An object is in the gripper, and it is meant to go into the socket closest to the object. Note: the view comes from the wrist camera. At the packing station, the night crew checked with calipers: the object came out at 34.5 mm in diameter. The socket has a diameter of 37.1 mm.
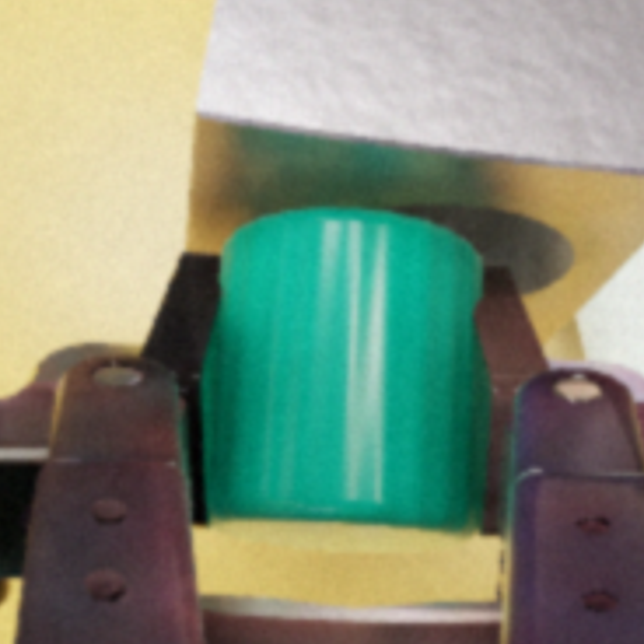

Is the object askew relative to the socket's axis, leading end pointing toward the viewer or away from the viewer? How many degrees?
0°

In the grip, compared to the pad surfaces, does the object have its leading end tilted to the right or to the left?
right

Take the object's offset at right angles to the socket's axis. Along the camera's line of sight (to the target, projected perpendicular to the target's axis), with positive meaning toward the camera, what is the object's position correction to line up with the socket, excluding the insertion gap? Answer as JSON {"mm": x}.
{"mm": -7.7}

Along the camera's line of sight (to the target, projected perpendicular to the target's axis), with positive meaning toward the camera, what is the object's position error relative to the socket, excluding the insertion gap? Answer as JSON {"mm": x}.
{"mm": 7.7}
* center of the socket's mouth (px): [442, 260]
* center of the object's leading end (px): [352, 256]
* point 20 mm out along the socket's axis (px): [439, 394]
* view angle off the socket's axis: 67°

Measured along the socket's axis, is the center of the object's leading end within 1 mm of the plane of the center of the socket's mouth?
no
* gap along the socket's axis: 3.3 mm
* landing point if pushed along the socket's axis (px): [354, 234]
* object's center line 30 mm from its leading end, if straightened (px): [337, 474]
